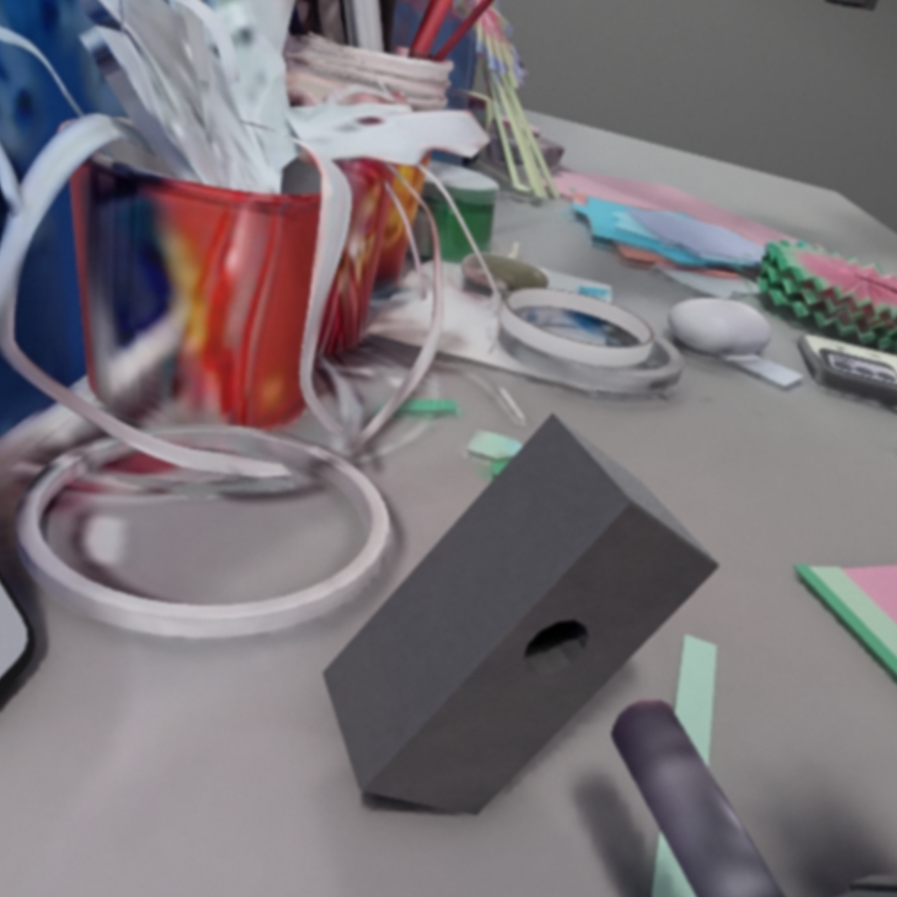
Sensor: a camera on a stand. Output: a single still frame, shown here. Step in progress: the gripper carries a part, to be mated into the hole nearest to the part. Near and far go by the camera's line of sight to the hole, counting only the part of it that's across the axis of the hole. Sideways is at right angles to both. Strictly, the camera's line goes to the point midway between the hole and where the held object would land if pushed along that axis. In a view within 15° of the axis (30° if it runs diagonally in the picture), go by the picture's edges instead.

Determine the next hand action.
Swing the part's tail end 5° to the right and 4° toward the viewer, pivoting on its leading end. Shift the part 5.4 mm to the left and 3.6 mm toward the viewer. Then guide it straight in.
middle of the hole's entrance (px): [556, 647]
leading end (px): [636, 713]
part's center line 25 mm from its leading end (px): [714, 853]
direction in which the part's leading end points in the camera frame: [-0.38, -0.64, 0.67]
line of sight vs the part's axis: 64°
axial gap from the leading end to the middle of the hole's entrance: 17.6 mm
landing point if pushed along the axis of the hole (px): [587, 641]
